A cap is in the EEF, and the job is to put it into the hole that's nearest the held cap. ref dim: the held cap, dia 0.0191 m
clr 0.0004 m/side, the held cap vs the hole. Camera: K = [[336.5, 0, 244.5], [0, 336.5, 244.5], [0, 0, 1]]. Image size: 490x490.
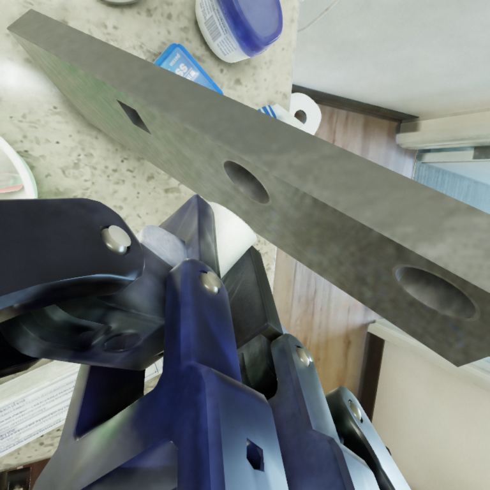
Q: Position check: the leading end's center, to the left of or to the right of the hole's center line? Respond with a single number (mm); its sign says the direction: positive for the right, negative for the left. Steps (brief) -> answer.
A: Leading end at [232, 220], hole at [246, 183]
Gap along the axis ≈ 14.1 mm
Pushed straight in, it lands at [261, 188]
Its miss has a component of 14.9 px to the right
Scale that way ≈ 3.06 px/mm
Offset = 14.9 / 3.06 = 4.9 mm
So: 4.9
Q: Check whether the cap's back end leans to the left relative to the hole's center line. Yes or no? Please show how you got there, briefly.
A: Leading end at [232, 220]
10 mm back along its center line: [213, 246]
If it were straight, that would be at [211, 244]
The difference has a component of 2.4 px to the right
At about 3.28 px/mm, that's 2.4 / 3.28 = 0.7 mm
Its back end leans asin(0.7 / 10) = 4° that way, so its leading end points to the left
So: No
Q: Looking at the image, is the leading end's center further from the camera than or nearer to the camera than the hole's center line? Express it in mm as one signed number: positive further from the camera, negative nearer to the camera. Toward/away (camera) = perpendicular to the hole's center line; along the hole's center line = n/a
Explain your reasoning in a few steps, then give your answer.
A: Leading end at [232, 220], hole at [246, 183]
Gap along the axis ≈ 14.1 mm
Pushed straight in, it lands at [261, 188]
Its miss has a component of 6.4 px nearer to the camera
Scale that way ≈ 1.05 px/mm
Offset = 6.4 / 1.05 = 6.1 mm
So: -6.1
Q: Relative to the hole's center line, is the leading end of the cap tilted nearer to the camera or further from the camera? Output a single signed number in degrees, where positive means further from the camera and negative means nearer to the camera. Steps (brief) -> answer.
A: If it were straight, the cap would be seen about 77° from end-on
It's seen about 78° from end-on
Its back end leans 78 - 77 = 1° further from the camera, so its leading end points nearer to the camera
So: -1
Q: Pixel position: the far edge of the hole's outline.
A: [240, 190]
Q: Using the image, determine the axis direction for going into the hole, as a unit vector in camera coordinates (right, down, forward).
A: [0.64, -0.74, 0.20]
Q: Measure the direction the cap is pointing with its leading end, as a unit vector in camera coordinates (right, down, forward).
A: [0.59, -0.79, 0.18]
